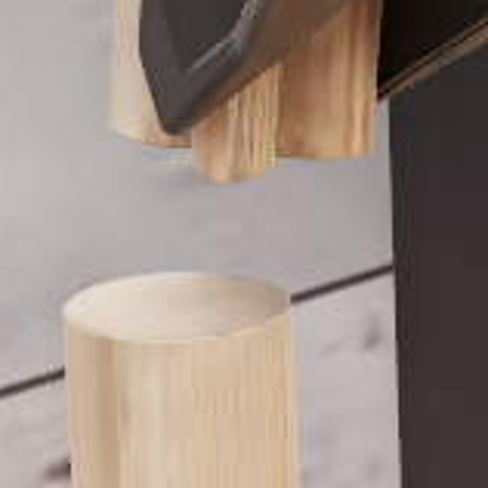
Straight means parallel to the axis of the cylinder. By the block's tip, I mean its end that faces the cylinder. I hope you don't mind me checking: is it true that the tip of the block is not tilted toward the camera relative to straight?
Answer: Yes
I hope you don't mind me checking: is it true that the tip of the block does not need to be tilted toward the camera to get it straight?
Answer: No
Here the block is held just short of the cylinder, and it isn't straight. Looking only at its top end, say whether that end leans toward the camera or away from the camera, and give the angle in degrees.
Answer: Toward the camera, 2.8°
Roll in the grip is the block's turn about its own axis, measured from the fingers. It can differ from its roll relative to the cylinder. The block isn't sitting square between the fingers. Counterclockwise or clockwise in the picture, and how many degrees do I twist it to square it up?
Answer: Clockwise, 5.5°
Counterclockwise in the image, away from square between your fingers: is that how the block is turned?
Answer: Yes
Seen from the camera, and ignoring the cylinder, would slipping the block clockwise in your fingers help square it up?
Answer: Yes
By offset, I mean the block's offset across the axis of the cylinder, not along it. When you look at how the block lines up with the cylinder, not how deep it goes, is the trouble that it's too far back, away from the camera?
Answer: Yes
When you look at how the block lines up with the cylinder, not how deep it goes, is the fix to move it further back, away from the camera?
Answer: No
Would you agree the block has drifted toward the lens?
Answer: No
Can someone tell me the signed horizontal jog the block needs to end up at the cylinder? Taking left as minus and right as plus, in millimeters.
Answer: -8.7 mm
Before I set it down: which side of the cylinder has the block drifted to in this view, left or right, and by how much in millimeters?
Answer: Right, 8.7 millimeters
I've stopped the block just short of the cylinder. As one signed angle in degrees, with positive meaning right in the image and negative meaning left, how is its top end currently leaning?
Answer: 5.3°
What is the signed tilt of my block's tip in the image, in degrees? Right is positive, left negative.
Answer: -5.3°
